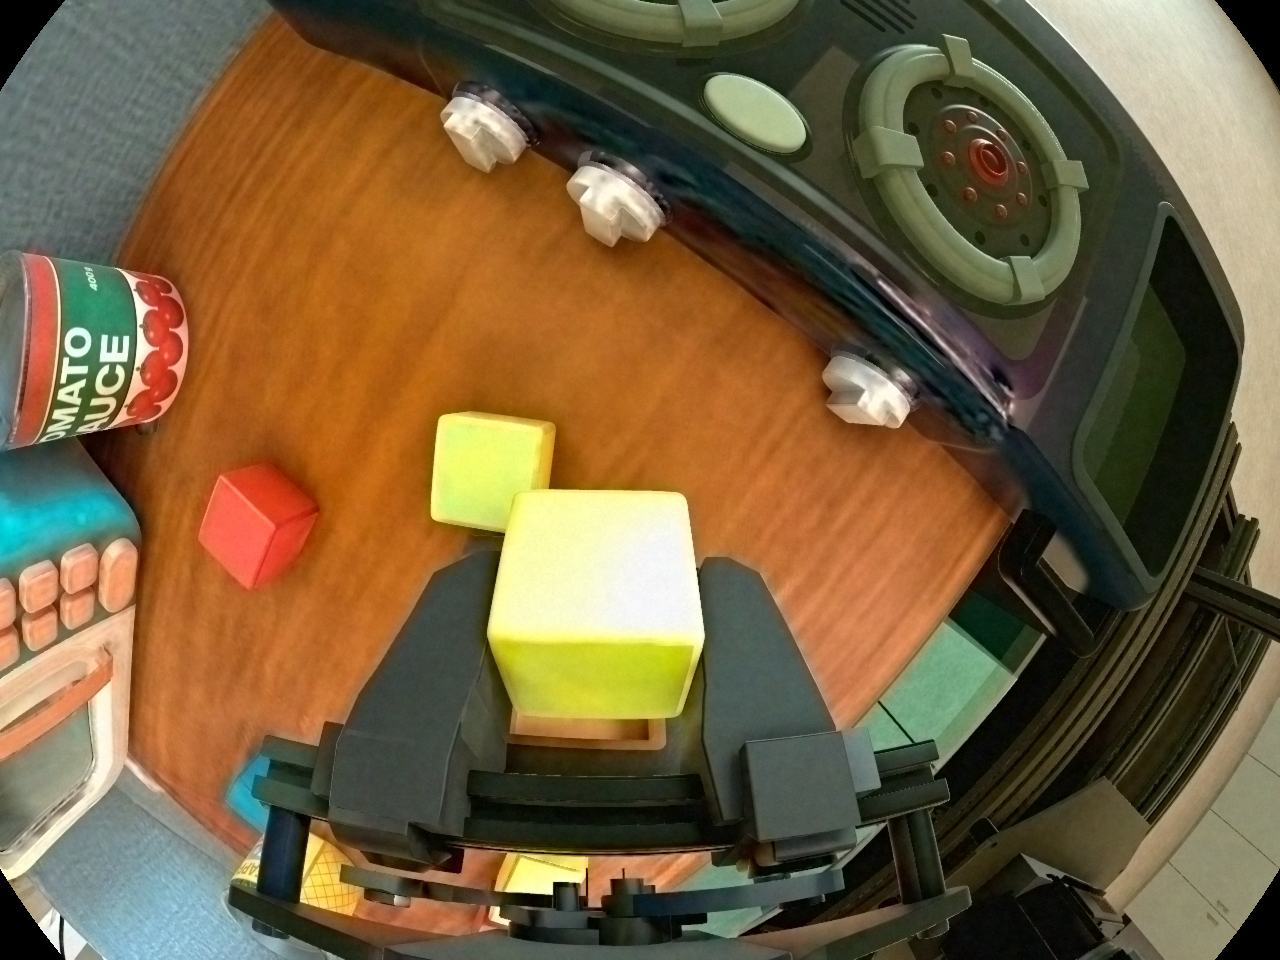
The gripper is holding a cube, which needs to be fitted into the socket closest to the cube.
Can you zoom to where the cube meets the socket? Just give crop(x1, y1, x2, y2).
crop(460, 460, 840, 840)
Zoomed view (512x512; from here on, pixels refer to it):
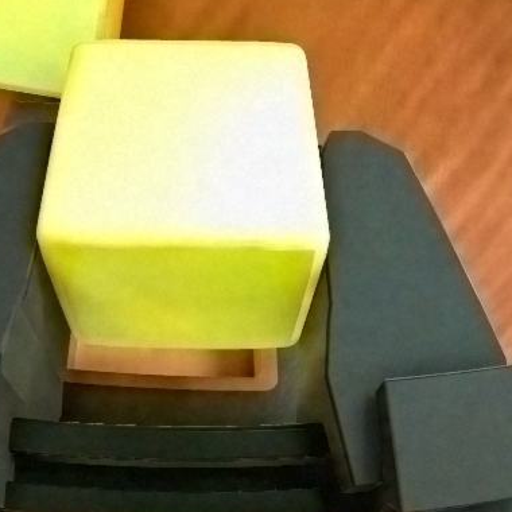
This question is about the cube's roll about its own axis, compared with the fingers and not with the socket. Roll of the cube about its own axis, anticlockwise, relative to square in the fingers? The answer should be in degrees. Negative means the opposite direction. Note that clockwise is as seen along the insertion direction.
-1
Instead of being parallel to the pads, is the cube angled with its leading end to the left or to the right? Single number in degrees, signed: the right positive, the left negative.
1
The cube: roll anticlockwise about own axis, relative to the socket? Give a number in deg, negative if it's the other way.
1
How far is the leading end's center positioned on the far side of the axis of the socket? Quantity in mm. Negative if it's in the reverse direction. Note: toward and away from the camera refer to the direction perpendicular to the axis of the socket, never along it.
-6.2
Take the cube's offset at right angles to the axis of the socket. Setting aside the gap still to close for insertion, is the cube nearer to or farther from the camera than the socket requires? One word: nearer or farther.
nearer
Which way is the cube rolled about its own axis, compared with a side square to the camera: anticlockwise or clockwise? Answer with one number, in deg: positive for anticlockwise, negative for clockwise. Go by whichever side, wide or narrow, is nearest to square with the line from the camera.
-3
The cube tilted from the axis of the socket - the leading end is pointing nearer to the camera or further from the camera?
Further
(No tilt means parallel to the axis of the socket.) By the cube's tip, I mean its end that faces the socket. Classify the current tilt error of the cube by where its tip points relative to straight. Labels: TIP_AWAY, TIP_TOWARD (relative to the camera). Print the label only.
TIP_AWAY
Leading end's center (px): (187, 257)
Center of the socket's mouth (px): (161, 288)
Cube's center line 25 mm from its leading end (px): (183, 150)
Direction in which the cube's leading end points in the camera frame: [-0.04, 0.75, 0.67]
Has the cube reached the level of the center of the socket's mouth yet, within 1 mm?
No
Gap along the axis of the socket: 18.1 mm
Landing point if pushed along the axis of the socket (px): (189, 319)
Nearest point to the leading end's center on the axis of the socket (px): (155, 224)
